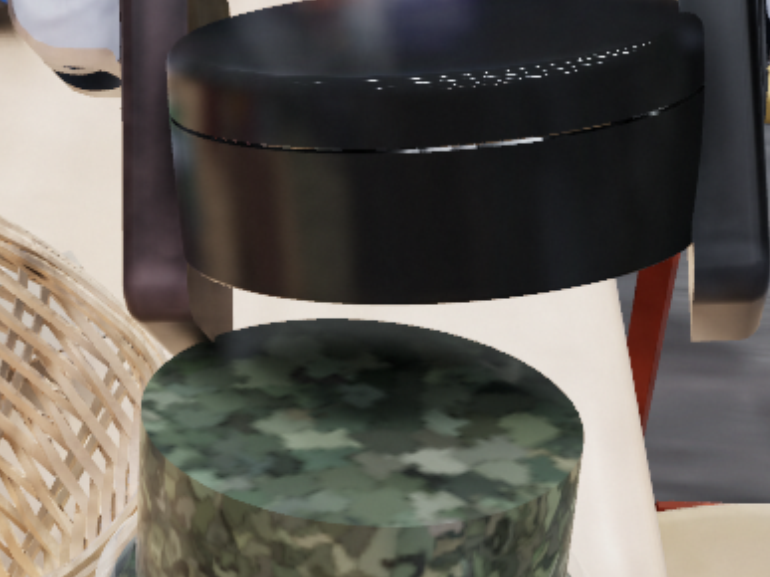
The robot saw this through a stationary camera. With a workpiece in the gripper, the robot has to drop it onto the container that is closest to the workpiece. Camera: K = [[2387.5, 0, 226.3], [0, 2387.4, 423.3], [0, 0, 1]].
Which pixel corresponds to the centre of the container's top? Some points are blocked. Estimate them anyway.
[362, 414]

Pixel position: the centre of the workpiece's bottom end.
[442, 231]

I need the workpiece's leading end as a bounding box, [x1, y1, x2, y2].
[183, 168, 707, 306]

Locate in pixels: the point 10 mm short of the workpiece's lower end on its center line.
[436, 127]

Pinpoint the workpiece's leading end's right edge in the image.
[707, 216]

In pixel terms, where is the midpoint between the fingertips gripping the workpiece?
[444, 351]

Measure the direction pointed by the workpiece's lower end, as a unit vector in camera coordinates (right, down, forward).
[0.08, 0.94, 0.33]

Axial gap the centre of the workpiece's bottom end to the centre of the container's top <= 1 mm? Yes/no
no

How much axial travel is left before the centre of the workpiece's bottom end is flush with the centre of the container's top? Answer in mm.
13.5 mm

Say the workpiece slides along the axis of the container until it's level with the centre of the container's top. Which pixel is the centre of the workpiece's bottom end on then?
[430, 357]

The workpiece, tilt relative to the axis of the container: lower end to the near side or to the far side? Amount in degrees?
8° to the near side

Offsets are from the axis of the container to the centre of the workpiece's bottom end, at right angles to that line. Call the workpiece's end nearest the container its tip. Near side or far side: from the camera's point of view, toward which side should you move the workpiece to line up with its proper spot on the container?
Near side

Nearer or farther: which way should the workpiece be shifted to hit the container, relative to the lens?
Nearer

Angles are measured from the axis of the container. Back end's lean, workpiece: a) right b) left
b

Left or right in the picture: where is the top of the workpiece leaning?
Left

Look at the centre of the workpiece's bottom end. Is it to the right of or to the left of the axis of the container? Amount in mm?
6.0 mm right

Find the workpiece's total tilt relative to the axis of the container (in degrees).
12
